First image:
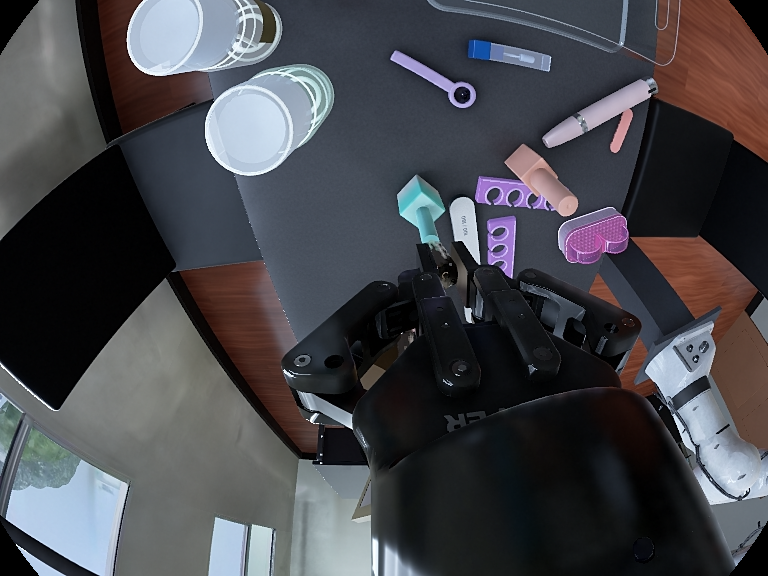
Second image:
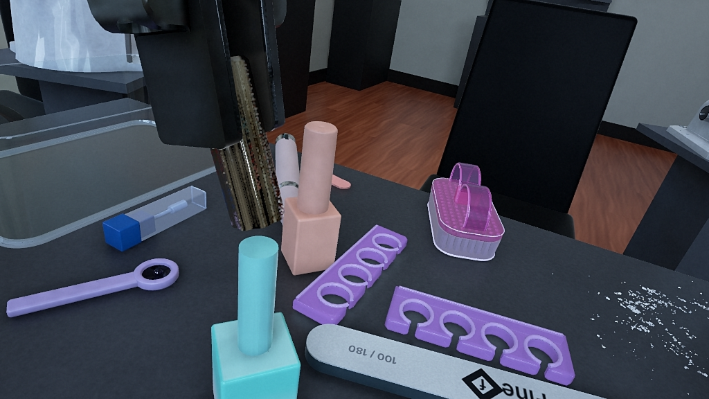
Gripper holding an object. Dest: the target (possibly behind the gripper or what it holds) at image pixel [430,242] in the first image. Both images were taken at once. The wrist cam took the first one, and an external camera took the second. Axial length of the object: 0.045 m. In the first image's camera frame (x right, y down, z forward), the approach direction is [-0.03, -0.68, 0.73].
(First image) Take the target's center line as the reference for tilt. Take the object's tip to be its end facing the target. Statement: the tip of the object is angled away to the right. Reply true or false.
false
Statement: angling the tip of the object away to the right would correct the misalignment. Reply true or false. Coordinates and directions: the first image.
true
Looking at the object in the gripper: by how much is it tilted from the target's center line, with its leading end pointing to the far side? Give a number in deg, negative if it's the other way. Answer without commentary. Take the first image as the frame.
19
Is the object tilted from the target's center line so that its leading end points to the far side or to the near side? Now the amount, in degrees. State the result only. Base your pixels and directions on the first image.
19° to the far side
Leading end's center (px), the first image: (432, 251)
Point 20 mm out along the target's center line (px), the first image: (435, 260)
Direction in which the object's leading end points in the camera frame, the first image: [-0.01, -0.40, 0.92]
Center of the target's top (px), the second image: (258, 246)
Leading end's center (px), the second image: (259, 219)
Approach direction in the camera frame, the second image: [-0.14, 0.87, 0.47]
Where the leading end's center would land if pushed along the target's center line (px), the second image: (258, 247)
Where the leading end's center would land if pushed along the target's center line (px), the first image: (430, 242)
